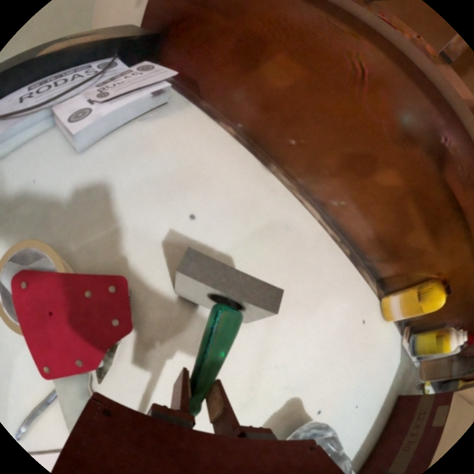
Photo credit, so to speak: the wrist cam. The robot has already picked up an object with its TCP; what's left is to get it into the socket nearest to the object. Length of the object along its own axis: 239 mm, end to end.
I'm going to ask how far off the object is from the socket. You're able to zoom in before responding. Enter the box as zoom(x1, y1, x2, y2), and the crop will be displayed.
zoom(140, 240, 330, 430)
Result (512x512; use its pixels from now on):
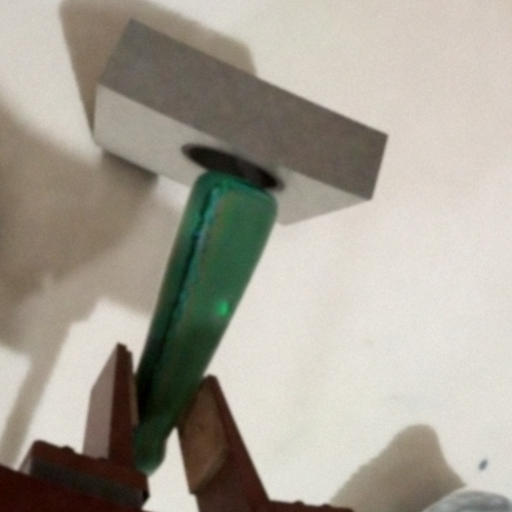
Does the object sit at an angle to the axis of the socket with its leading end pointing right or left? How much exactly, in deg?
Left, 0.2°
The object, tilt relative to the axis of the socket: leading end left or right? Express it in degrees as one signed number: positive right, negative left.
-0.2
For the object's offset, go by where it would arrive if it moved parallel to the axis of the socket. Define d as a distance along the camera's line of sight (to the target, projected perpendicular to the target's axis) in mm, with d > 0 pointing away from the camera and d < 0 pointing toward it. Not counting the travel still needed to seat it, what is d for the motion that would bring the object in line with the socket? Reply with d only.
8.0
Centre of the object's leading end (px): (240, 185)
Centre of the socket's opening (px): (232, 169)
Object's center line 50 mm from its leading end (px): (189, 320)
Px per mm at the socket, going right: 2.8
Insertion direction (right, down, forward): [0.32, -0.77, 0.55]
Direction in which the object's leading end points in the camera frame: [0.32, -0.78, 0.54]
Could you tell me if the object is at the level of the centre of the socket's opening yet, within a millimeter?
No
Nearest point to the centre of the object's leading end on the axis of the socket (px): (226, 186)
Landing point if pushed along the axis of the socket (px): (247, 168)
